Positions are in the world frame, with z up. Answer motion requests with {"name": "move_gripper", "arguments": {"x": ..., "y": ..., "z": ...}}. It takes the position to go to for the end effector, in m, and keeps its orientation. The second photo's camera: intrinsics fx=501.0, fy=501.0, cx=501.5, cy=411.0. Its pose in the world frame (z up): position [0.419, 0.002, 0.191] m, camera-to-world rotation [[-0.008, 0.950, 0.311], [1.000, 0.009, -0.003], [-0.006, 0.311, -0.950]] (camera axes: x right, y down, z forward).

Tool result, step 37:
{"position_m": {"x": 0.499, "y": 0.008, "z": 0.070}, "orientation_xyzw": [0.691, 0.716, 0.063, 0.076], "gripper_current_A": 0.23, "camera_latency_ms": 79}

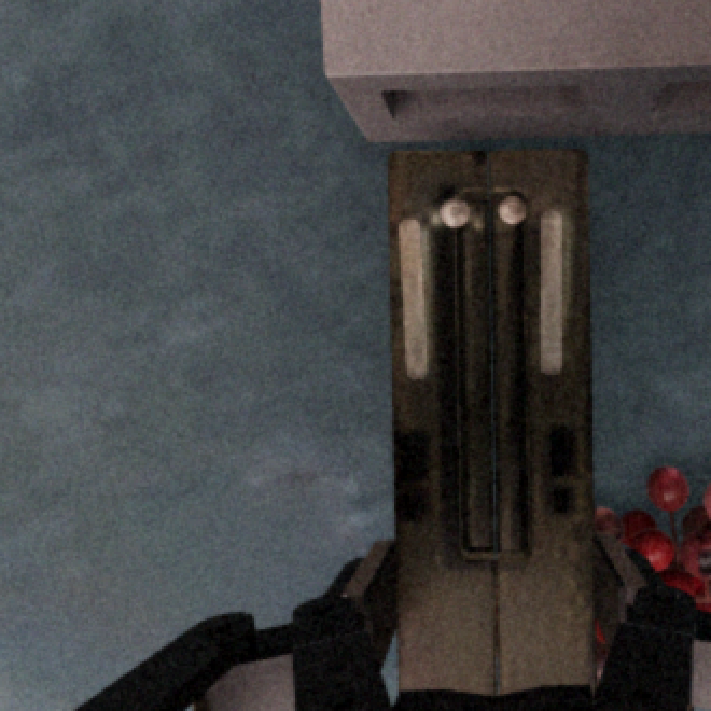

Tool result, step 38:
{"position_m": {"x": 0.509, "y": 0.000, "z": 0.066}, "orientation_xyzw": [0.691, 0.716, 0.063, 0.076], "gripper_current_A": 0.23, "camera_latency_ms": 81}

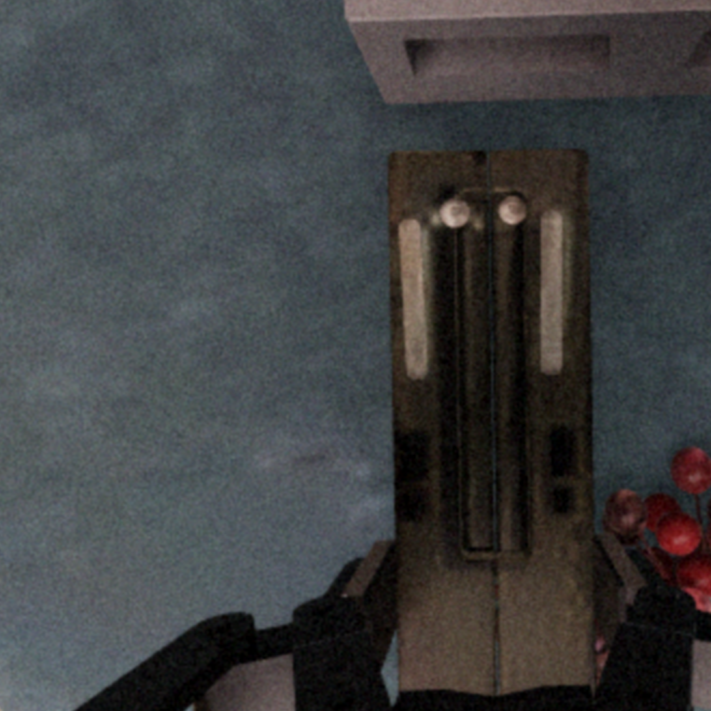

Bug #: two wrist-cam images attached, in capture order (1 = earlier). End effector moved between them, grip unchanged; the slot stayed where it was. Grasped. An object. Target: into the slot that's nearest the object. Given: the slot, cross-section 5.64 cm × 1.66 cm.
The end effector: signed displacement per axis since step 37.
{"x": 0.010, "y": -0.008, "z": -0.004}
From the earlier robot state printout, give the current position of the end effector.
{"x": 0.509, "y": 0.000, "z": 0.066}
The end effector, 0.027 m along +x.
{"name": "move_gripper", "arguments": {"x": 0.536, "y": 0.000, "z": 0.066}}
